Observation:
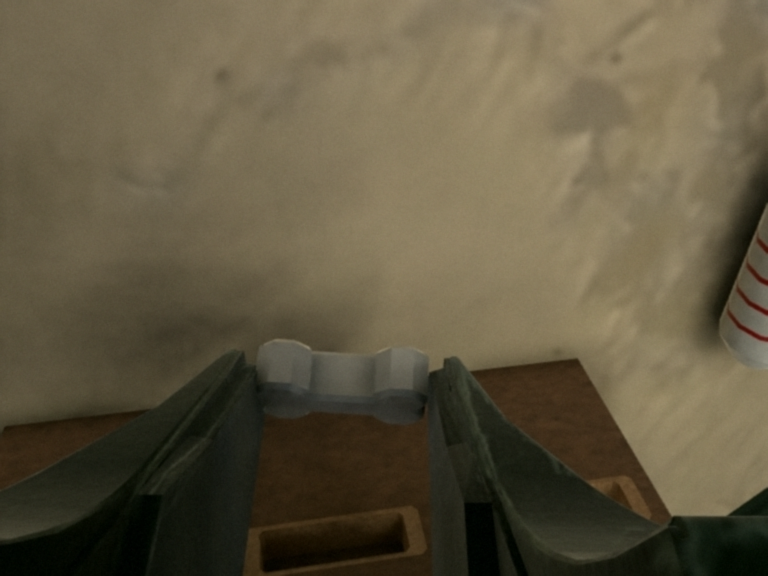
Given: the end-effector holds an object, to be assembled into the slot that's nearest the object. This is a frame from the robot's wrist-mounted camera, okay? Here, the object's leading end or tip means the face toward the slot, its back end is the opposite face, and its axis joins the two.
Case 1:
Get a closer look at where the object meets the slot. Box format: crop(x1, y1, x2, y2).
crop(170, 226, 520, 576)
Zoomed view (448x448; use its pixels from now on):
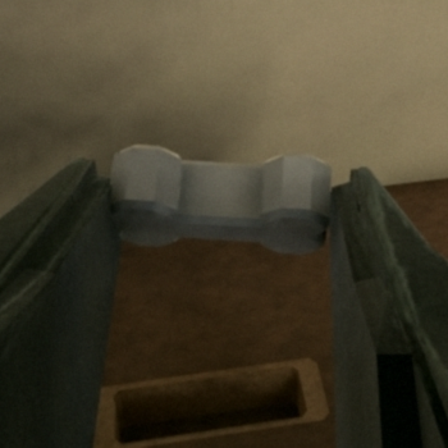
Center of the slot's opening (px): (209, 403)
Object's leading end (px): (222, 221)
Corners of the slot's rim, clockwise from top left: (113, 391), (296, 365), (308, 415), (115, 444)
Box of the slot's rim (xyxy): [113, 365, 308, 444]
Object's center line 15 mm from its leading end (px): (220, 184)
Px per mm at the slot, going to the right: 5.8
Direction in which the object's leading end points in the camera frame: [-0.02, 0.49, 0.87]
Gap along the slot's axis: 36.5 mm
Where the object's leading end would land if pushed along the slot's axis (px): (230, 372)
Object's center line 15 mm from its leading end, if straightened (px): (218, 147)
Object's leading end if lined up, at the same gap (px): (198, 251)
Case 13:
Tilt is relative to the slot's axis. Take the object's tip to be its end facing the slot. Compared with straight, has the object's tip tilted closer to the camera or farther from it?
Farther from the camera.
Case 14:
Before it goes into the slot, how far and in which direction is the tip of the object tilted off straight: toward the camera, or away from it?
26° away from the camera
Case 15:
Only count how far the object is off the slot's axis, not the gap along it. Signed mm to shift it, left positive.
4.0 mm
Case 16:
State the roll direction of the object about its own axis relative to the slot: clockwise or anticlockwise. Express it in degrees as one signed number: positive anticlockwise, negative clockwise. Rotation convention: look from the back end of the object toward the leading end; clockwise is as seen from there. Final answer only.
-12
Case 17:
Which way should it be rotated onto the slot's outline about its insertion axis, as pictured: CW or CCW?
CCW
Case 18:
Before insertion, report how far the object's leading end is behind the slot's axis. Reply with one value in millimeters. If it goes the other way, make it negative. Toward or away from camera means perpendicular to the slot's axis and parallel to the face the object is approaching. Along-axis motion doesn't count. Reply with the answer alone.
6.2
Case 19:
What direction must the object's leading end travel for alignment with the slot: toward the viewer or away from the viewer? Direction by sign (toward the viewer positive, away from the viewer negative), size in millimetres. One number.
6.2
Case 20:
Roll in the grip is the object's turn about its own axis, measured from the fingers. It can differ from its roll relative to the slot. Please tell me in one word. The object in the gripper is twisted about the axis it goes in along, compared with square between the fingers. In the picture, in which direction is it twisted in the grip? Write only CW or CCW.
CW
